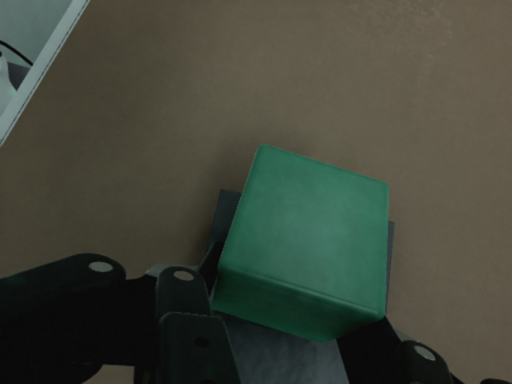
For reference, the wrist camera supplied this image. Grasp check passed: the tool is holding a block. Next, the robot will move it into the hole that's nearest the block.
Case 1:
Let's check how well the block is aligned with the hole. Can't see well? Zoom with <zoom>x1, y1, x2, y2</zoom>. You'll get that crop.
<zoom>130, 134, 380, 384</zoom>
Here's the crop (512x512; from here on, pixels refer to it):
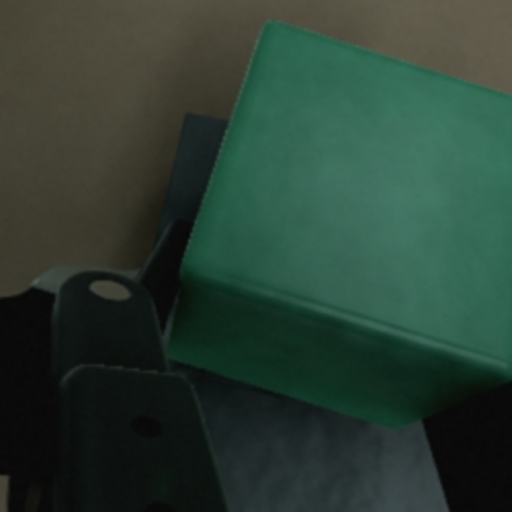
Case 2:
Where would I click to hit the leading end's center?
(306, 279)
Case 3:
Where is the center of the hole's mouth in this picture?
(302, 283)
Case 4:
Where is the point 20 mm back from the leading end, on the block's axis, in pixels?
(330, 244)
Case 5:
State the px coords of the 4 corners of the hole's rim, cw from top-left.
(219, 157), (426, 197), (395, 422), (171, 374)
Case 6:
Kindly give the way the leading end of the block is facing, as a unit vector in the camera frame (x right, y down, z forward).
[-0.17, 0.53, 0.83]
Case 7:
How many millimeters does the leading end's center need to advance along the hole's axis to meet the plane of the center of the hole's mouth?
Unclear when looking along the axis: about 7 to 25 mm. A side view would settle it.
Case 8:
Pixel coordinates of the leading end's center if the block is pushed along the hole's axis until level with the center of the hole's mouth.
(303, 281)
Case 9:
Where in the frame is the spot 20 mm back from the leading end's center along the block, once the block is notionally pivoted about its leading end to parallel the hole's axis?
(312, 273)
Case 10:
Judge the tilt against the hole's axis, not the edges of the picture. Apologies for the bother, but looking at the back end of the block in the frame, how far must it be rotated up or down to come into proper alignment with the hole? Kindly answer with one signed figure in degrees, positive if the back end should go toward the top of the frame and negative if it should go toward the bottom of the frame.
-16.2°
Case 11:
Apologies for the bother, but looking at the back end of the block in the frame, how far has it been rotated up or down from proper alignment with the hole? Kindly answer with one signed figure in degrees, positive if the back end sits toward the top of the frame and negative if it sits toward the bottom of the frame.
+16.2°
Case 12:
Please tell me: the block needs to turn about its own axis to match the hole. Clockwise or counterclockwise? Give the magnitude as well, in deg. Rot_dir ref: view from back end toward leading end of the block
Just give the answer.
4.6° counterclockwise
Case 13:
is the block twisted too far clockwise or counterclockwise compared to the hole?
clockwise
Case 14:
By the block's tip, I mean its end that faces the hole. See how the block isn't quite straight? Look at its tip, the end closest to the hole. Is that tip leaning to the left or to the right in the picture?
Left
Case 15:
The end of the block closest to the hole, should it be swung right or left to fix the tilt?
It should be swung right.
